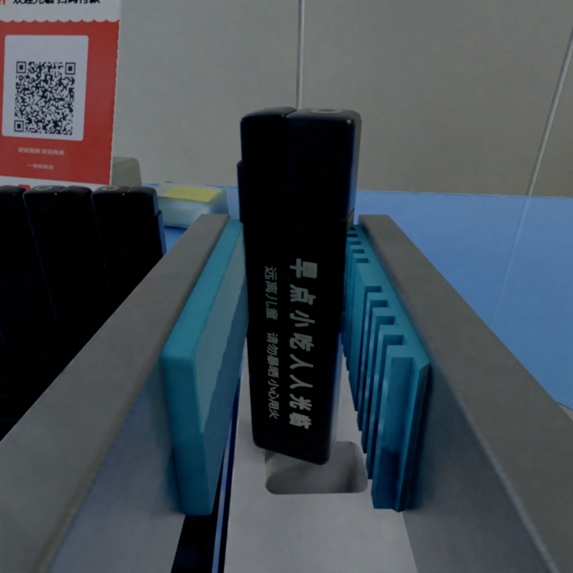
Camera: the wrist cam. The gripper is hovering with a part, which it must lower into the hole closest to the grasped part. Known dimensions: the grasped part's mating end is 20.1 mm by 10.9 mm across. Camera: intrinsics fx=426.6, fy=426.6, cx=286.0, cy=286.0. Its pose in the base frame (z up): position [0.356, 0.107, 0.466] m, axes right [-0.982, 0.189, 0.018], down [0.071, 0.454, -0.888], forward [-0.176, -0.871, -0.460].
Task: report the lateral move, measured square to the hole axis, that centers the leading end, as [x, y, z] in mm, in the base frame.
[-3.7, 6.5, 0.0]
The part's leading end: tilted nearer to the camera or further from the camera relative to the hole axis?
further
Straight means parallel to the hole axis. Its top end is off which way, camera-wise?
Toward the camera.
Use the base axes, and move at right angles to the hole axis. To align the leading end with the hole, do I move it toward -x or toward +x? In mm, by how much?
-x, 3.7 mm
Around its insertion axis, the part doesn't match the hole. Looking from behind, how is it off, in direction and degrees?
Clockwise by 22°
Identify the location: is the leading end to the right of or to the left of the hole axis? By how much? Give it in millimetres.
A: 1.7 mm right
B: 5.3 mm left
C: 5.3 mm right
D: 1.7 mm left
B
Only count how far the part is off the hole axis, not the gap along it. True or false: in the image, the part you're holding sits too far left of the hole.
True
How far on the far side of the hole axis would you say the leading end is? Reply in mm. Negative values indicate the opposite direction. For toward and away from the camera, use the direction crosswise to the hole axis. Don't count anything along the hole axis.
5.3
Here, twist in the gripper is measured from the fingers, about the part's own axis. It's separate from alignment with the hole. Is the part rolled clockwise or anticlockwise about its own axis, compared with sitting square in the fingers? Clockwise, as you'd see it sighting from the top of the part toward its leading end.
clockwise
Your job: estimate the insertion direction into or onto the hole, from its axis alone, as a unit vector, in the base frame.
[0.00, 0.00, -1.00]
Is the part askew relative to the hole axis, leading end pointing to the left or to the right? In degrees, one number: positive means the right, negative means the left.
1
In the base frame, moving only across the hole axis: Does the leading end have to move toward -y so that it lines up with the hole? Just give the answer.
no
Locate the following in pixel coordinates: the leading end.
(294, 440)
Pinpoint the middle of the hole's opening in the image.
(314, 466)
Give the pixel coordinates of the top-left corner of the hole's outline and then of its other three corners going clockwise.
(264, 442), (358, 440), (371, 492), (264, 495)
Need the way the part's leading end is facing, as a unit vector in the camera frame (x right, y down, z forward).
[0.00, 0.87, 0.50]
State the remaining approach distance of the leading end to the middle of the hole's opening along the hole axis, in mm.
2.2 mm
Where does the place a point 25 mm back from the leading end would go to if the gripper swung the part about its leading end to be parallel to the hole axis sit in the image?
(297, 361)
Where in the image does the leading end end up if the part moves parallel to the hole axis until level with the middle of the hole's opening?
(294, 447)
